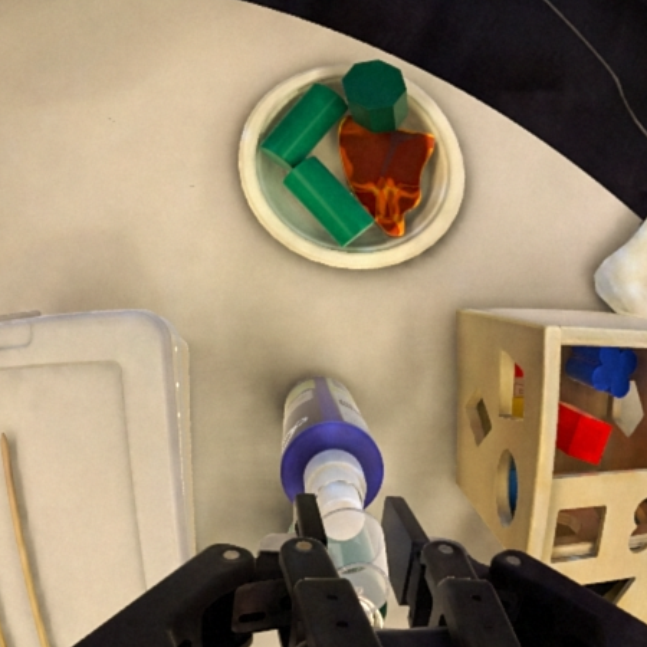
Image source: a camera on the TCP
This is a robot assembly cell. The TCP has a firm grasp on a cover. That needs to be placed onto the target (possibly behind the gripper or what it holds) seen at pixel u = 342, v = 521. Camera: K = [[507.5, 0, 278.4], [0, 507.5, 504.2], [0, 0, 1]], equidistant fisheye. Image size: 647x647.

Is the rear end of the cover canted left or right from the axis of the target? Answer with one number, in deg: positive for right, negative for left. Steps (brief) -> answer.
Leading end at [346, 541]
30 mm back along its center line: [358, 588]
If it were straight, that would be at [355, 589]
The difference has a component of 2.4 px right
At about 3.42 px/mm, that's 2.4 / 3.42 = 0.7 mm
Its rear end leans asin(0.7 / 30) = 1° that way, so its leading end points left
Answer: 1
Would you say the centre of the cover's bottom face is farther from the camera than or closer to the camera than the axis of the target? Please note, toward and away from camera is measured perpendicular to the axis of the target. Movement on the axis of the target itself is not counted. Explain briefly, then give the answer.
Leading end at [346, 541], target at [342, 521]
Gap along the axis ≈ 21.9 mm
Pushed straight on, it lands at [341, 514]
Its miss has a component of 6.9 px closer to the camera
Scale that way ≈ 2.34 px/mm
Offset = 6.9 / 2.34 = 2.9 mm
Answer: closer
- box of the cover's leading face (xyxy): [309, 507, 383, 573]
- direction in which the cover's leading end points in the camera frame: [0.01, -0.40, 0.92]
